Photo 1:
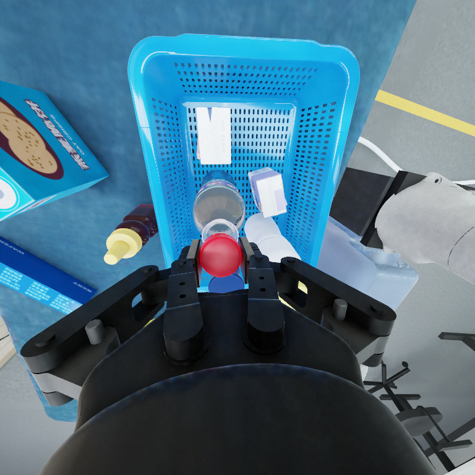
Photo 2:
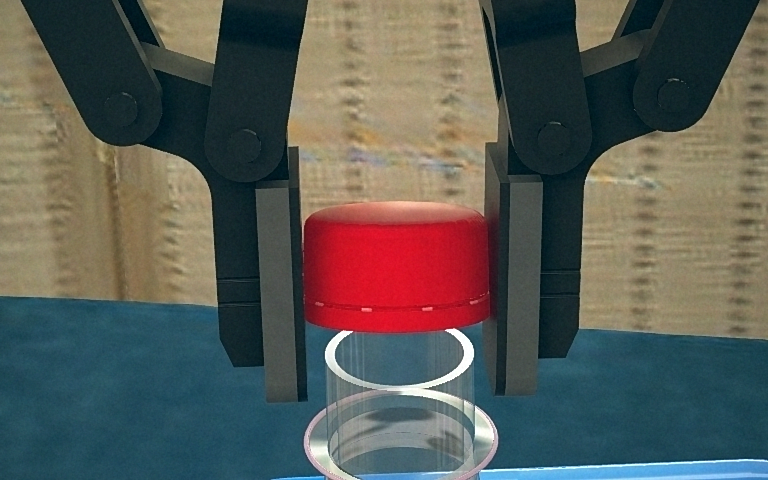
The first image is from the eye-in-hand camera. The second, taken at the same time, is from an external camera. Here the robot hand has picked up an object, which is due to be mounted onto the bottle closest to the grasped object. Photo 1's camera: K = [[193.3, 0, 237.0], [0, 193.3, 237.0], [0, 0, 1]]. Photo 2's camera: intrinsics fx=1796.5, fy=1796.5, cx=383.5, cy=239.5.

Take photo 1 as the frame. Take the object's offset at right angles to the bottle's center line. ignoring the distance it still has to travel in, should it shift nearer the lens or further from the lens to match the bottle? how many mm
nearer the lens, 1.2 mm

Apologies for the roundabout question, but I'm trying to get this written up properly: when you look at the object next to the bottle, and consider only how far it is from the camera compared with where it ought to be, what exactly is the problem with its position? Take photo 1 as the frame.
It's too far from the camera

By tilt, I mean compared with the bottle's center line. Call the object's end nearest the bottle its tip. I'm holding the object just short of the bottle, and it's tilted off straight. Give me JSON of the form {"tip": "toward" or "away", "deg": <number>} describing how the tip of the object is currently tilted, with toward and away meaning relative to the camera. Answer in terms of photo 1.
{"tip": "away", "deg": 18}
